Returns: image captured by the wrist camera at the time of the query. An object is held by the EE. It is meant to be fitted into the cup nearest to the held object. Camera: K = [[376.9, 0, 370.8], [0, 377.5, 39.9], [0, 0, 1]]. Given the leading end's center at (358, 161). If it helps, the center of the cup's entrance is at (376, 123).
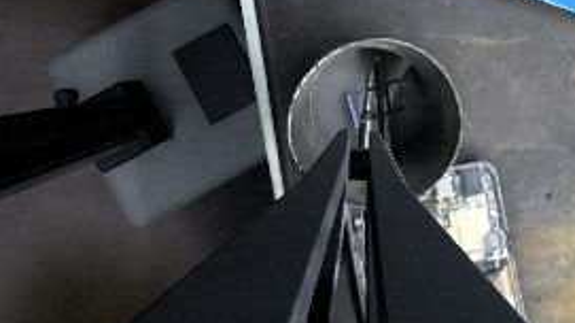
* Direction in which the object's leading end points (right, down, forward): [-0.05, 0.12, 0.99]

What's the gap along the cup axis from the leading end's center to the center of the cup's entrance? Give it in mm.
Hard to tell from nearly end-on: roughly 0 to 10 mm. A look from the side would settle it.
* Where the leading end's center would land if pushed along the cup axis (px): (358, 160)

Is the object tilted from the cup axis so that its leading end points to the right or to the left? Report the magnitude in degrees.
Can't tell exactly from this view: probably between 22 degrees left and 11 degrees right. I'd look again from closer, or from another side.

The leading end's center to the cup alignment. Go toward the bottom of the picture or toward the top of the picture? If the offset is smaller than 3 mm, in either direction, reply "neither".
Up

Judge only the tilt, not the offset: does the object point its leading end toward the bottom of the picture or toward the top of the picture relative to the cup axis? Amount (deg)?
Hard to tell from this view: somewhere between 5 degrees up and 28 degrees down. I'd look again from closer, or from another side.
